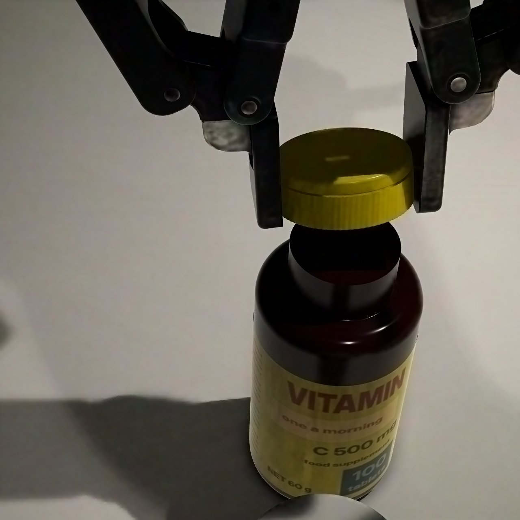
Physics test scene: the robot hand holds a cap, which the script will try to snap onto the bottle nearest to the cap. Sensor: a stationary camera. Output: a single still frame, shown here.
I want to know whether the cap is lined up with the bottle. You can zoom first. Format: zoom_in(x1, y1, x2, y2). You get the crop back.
zoom_in(220, 110, 500, 390)
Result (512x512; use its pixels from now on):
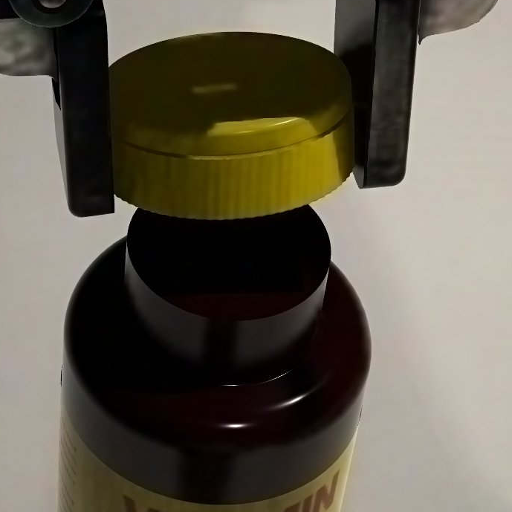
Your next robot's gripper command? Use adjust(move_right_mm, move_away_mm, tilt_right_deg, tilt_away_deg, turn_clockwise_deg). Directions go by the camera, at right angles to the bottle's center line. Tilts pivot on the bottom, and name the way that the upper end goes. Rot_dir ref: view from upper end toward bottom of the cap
adjust(1.9, -8.9, 8, -18, 0)
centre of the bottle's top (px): (228, 243)
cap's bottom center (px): (226, 162)
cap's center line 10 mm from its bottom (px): (223, 103)
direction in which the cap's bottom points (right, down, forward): [0.08, 0.88, 0.48]
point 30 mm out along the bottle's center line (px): (246, 101)
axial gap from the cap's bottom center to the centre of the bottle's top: 9 mm
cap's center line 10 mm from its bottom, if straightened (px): (231, 115)
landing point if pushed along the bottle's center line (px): (221, 202)
